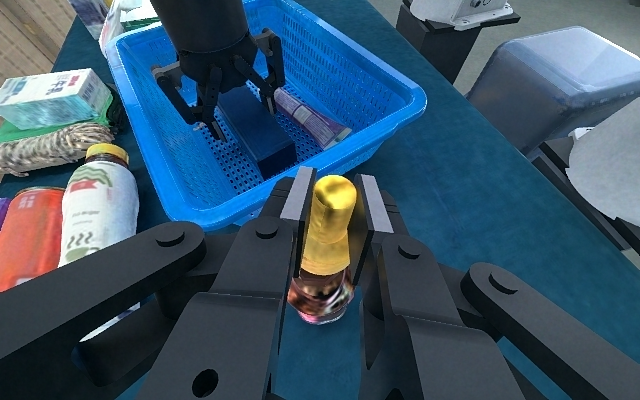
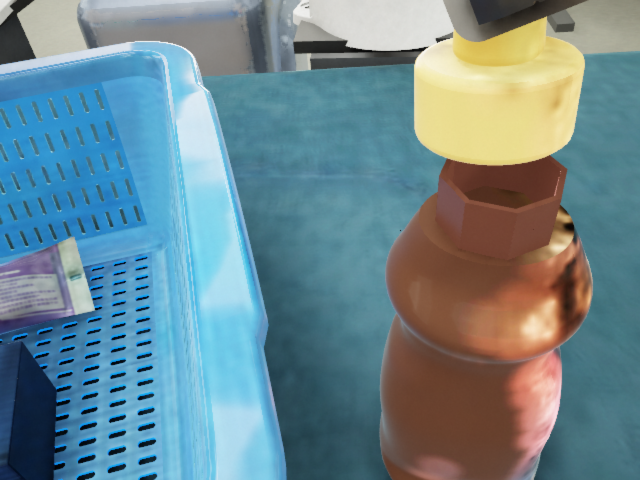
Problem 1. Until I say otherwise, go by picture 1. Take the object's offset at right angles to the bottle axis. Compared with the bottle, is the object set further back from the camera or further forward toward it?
Further back

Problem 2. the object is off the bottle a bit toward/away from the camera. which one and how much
away, 4 mm

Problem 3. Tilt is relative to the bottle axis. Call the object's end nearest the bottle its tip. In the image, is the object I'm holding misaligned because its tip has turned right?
No

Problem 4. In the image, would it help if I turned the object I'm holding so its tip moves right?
Yes

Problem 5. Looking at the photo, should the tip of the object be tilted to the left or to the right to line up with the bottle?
To the right.

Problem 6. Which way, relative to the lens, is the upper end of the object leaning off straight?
Away from the lens

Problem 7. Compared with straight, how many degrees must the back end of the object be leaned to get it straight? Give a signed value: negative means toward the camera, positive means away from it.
-4°

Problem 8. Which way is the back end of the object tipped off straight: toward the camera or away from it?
The back end is tipped away from the camera.

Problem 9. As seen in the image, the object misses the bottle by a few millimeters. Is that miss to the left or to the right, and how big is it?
To the right, 4 mm
